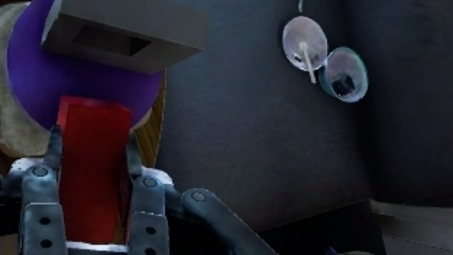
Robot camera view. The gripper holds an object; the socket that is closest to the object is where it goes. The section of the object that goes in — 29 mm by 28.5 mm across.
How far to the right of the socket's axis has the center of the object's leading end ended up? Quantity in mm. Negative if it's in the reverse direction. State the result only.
-1.7
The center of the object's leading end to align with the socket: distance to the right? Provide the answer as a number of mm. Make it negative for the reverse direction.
1.7
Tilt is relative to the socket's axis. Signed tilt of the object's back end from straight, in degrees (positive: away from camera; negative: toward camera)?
+16°
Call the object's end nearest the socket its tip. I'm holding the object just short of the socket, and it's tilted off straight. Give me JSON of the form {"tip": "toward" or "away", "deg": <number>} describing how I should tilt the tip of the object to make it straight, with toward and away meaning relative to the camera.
{"tip": "away", "deg": 16}
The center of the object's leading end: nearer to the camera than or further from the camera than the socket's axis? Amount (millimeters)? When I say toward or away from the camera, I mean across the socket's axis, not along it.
Can't tell exactly from this view: probably between 3.0 mm nearer and 8.0 mm further. A closer look or another angle would help.
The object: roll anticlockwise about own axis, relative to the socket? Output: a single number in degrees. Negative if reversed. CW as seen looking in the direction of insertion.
0
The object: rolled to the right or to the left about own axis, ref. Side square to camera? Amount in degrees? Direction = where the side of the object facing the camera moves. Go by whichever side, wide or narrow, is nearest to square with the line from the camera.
right, 13 degrees
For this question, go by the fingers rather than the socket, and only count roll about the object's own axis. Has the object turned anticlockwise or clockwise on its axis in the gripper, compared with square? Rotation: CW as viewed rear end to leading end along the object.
clockwise
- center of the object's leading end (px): (95, 102)
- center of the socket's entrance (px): (109, 42)
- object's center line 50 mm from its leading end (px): (79, 208)
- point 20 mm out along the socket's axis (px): (102, 81)
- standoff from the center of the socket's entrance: 30.4 mm
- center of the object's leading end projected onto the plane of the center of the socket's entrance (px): (106, 41)
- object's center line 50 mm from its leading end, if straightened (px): (75, 215)
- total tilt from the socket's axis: 16 degrees
